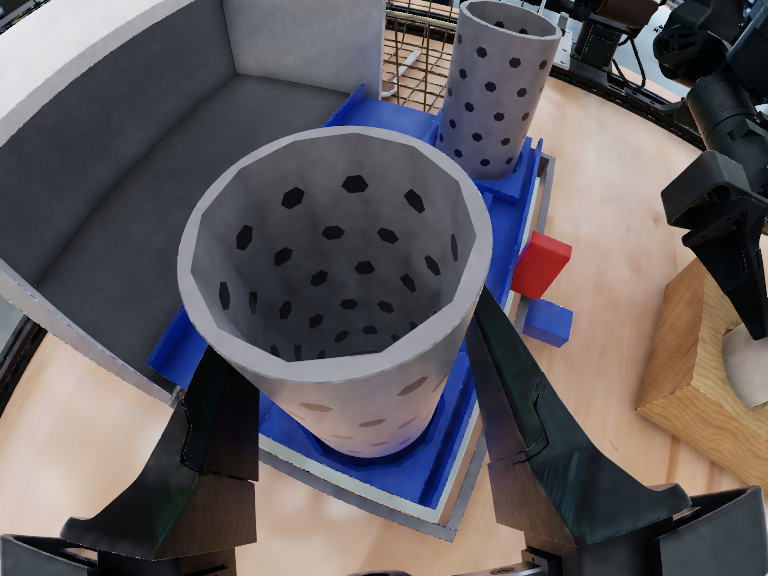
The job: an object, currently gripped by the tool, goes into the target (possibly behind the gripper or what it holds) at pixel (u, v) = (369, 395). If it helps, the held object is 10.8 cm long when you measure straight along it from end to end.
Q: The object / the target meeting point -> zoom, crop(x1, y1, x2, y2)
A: crop(160, 126, 610, 576)
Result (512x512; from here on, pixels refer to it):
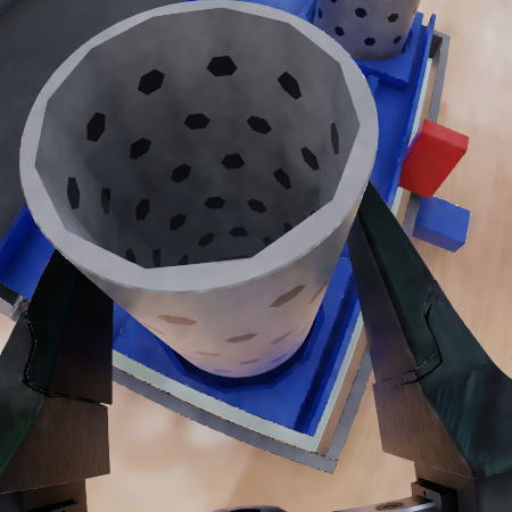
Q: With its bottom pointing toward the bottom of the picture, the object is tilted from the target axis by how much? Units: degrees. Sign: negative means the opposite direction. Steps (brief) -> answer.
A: Bottom at [237, 300]
50 mm back along its center line: [224, 250]
If it were straight, that would be at [238, 252]
The difference has a component of 1.9 px toward the top of the picture
At about 3.48 px/mm, that's 1.9 / 3.48 = 0.5 mm
Its tail end leans asin(0.5 / 50) = 1° that way, so its bottom points toward the bottom of the picture
Final answer: 1
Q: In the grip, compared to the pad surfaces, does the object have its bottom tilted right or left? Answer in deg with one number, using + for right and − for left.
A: 0
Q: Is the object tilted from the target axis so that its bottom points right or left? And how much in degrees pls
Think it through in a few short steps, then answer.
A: Bottom at [237, 300]
50 mm back along its center line: [224, 250]
If it were straight, that would be at [238, 252]
The difference has a component of 14.4 px left
At about 3.74 px/mm, that's 14.4 / 3.74 = 3.9 mm
Its tail end leans asin(3.9 / 50) = 4° that way, so its bottom points right
Final answer: right, 4 degrees
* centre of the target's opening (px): [237, 306]
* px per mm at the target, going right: 2.6
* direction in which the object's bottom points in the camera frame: [0.03, 0.51, 0.86]
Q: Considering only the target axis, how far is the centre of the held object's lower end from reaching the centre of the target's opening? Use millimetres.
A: Can't tell exactly from nearly end-on: about 3 to 21 mm. A side view would help.
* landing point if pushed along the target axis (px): [236, 304]
